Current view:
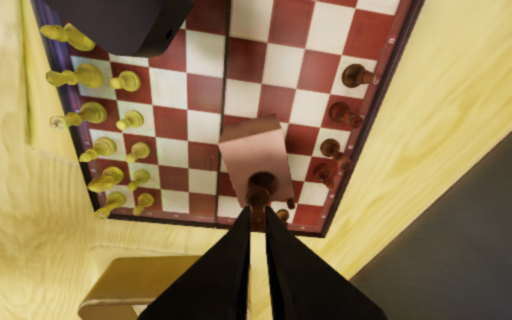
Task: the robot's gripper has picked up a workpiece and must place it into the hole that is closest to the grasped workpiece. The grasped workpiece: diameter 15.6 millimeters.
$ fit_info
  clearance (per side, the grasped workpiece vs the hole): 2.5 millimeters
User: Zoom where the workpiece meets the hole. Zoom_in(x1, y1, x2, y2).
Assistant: zoom_in(210, 140, 310, 240)
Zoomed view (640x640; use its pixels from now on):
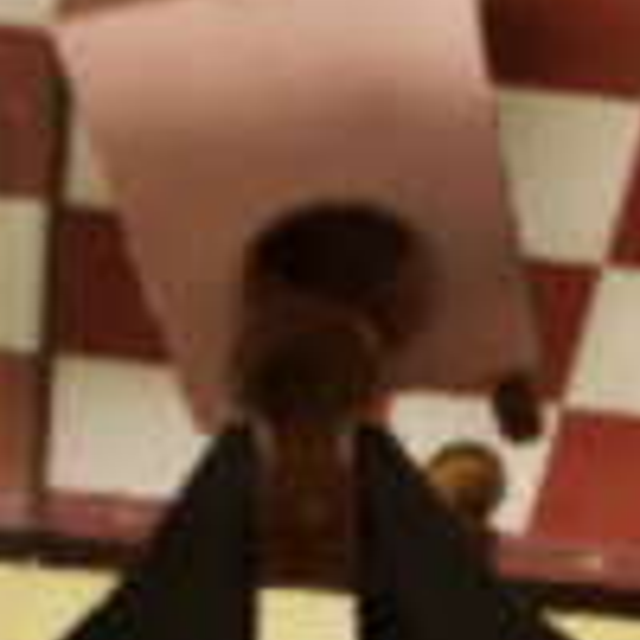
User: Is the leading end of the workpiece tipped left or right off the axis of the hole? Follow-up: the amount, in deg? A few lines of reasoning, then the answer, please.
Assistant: Leading end at (303, 358)
20 mm back along its center line: (306, 498)
If it were straight, that would be at (307, 501)
The difference has a component of 0.8 px left
At about 11.66 px/mm, that's 0.8 / 11.66 = 0.1 mm
Its rear end leans asin(0.1 / 20) = 0° that way
Final answer: 0 deg
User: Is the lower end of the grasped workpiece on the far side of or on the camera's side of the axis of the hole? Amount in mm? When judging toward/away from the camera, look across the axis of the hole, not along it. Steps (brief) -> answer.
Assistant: Leading end at (303, 358), hole at (338, 287)
Gap along the axis ≈ 8.4 mm
Pushed straight in, it lands at (301, 310)
Its miss has a component of 20.7 px away from the camera
Scale that way ≈ 7.86 px/mm
Offset = 20.7 / 7.86 = 2.6 mm
Final answer: Far side, 2.6 mm
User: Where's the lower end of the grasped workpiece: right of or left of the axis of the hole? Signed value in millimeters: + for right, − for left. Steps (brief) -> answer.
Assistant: Leading end at (303, 358), hole at (338, 287)
Gap along the axis ≈ 8.4 mm
Pushed straight in, it lands at (301, 310)
Its miss has a component of 38.0 px left
Scale that way ≈ 9.45 px/mm
Offset = 38.0 / 9.45 = 4.0 mm
Final answer: -4.0
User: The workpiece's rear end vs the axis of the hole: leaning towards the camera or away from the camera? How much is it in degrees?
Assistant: Towards, 1 deg
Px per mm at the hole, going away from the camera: 7.9
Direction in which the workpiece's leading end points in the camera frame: [-0.01, -0.43, 0.90]
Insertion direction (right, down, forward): [-0.01, -0.45, 0.89]
